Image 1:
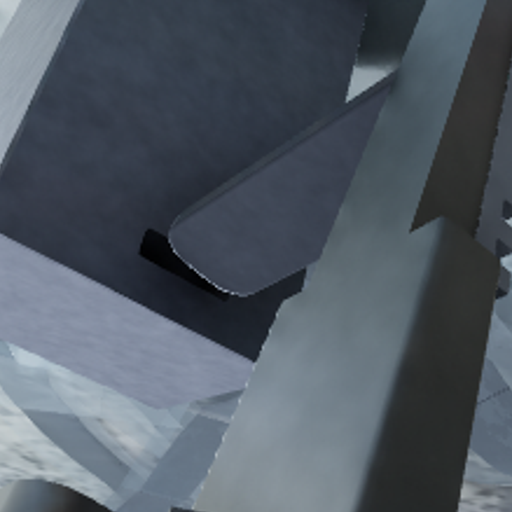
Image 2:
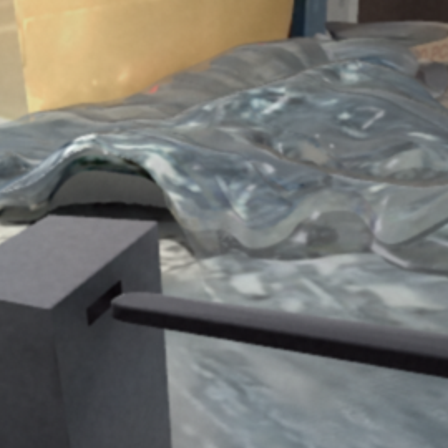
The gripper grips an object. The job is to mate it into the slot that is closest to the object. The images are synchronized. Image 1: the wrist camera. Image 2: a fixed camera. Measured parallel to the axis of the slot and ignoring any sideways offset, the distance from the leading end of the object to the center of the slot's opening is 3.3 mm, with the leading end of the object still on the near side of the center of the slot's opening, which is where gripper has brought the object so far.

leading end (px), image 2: (116, 303)
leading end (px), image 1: (200, 262)
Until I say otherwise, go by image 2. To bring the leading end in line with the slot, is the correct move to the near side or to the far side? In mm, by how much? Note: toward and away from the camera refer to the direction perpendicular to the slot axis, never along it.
0.3 mm to the far side
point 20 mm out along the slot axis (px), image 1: (265, 234)
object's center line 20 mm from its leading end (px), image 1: (271, 221)
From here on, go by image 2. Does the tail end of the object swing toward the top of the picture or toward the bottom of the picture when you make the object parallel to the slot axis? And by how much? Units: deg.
1° down
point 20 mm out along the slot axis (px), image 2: (183, 315)
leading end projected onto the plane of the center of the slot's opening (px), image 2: (104, 301)
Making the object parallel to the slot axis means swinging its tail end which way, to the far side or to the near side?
near side
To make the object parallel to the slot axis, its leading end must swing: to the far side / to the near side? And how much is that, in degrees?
5° to the far side
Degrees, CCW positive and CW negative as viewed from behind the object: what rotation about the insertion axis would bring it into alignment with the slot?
14°
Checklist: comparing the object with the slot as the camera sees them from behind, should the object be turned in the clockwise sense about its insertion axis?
No
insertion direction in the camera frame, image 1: [-0.69, 0.36, 0.62]
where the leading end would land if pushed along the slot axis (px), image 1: (188, 267)
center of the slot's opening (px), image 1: (188, 265)
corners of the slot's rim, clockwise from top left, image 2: (86, 309), (120, 278), (122, 296), (88, 327)
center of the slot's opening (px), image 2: (105, 302)
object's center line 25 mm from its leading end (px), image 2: (223, 320)
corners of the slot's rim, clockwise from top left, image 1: (147, 226), (235, 275), (227, 303), (137, 254)
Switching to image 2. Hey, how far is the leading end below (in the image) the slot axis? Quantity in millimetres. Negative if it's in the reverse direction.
-0.2
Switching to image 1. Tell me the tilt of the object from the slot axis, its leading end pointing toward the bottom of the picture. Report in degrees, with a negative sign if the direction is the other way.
5
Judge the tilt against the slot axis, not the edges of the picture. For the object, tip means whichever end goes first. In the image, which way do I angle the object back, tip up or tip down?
Tip up
